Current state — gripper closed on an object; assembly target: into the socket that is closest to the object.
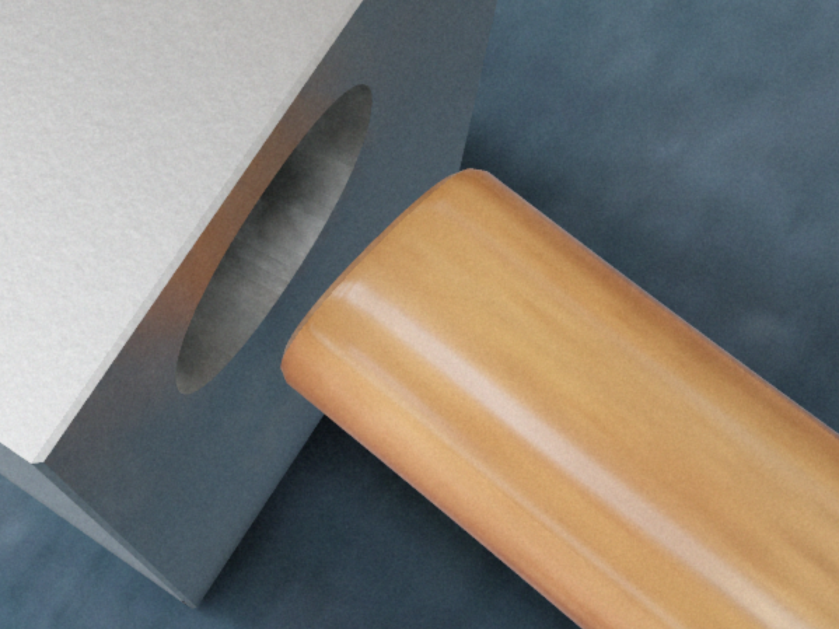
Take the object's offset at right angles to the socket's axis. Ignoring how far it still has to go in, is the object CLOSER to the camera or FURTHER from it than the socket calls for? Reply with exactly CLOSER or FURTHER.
FURTHER

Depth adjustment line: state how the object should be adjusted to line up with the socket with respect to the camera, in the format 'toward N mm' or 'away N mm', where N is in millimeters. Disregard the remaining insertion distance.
toward 10.9 mm

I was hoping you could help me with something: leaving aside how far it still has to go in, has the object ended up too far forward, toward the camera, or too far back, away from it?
back

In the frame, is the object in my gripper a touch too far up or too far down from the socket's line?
up

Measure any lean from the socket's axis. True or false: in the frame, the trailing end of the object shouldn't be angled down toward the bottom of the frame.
True
